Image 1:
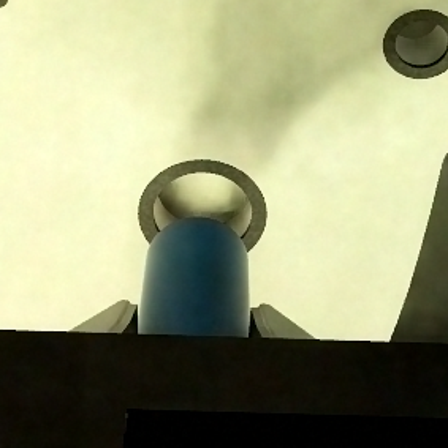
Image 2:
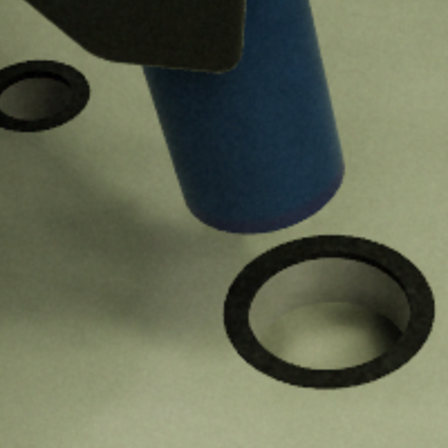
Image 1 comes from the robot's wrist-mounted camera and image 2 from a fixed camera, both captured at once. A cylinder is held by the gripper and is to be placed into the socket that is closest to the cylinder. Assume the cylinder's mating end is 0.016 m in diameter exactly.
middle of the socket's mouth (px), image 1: [202, 214]
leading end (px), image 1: [197, 261]
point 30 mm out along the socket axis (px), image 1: [194, 345]
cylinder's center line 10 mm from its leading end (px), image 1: [195, 300]
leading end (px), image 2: [264, 179]
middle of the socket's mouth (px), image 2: [329, 308]
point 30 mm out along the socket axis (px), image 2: [316, 86]
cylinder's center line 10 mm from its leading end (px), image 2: [242, 100]
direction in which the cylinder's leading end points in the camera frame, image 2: [0.10, 0.63, 0.77]
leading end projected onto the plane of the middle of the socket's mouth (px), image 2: [276, 311]
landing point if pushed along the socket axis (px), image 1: [202, 187]
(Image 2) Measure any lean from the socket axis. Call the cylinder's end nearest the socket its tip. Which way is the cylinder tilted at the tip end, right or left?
Right
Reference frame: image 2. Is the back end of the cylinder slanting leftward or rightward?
It slants leftward.
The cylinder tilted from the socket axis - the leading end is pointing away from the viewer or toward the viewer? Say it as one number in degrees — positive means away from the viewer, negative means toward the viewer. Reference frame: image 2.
-1
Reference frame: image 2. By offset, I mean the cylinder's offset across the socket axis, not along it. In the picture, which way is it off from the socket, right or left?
left
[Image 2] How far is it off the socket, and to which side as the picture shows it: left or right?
5.5 mm to the left
